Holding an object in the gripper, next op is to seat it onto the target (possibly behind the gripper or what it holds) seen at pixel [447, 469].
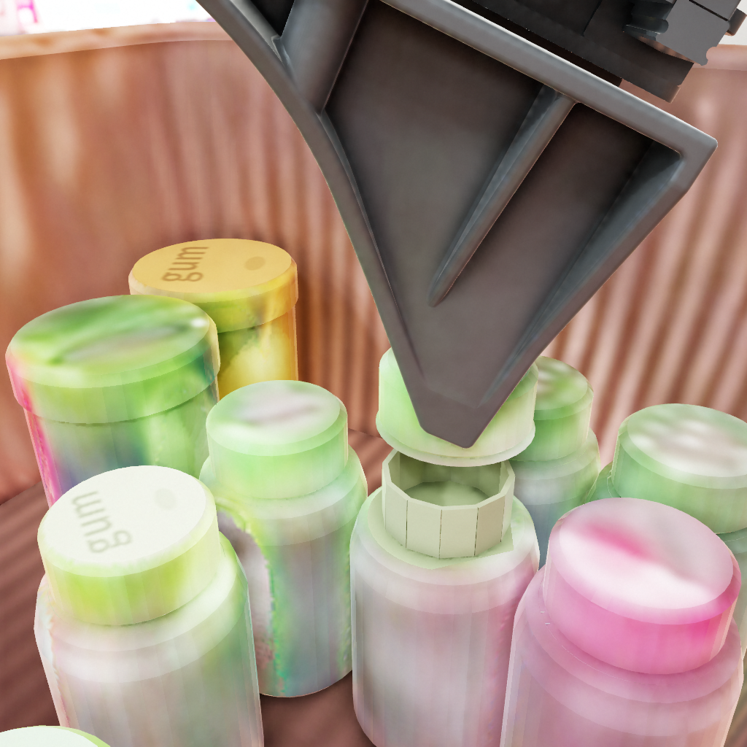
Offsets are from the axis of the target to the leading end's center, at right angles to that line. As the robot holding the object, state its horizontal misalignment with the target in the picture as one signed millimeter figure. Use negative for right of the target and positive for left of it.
-1.1 mm
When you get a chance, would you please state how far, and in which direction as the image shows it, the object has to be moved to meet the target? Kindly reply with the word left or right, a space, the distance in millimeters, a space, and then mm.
left 1.1 mm
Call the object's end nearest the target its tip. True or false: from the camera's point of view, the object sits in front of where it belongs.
False
